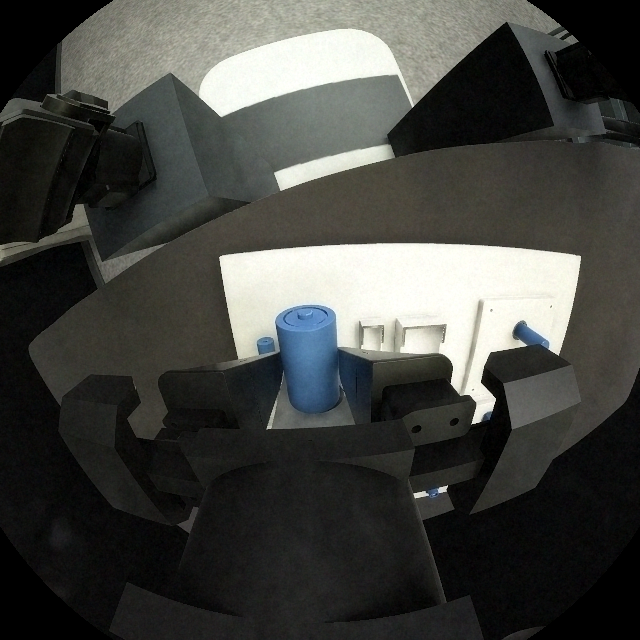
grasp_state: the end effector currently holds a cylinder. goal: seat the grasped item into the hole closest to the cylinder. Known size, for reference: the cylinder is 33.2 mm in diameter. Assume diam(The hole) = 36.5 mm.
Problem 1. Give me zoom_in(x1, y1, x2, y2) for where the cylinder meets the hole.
zoom_in(230, 290, 400, 460)
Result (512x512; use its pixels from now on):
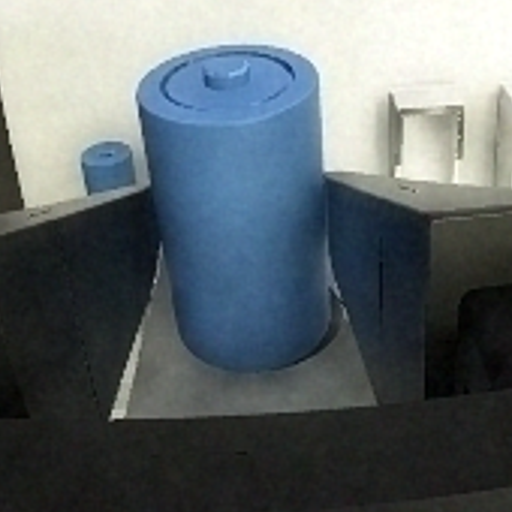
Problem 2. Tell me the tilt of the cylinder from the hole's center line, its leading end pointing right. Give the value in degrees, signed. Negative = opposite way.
-0.9
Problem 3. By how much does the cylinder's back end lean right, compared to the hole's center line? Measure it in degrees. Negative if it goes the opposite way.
+0.9
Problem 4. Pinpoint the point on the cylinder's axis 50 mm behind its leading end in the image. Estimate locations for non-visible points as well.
(231,118)
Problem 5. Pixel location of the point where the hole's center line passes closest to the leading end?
(260,309)
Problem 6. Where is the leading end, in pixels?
(253,320)
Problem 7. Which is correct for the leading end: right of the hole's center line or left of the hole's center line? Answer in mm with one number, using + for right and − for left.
-1.7
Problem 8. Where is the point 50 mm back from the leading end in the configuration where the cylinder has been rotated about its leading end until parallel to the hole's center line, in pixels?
(226,111)
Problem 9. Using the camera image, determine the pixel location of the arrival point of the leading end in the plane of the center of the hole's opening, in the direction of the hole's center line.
(254,326)
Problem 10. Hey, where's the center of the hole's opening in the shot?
(261,316)
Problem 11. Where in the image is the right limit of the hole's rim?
(342,304)
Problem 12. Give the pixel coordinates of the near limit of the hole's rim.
(268,371)
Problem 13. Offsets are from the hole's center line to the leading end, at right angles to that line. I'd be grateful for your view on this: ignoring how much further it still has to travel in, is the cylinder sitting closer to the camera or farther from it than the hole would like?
closer
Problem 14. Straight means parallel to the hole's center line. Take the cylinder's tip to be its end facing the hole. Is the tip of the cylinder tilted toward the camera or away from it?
away
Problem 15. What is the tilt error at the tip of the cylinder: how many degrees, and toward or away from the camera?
3.6° away from the camera
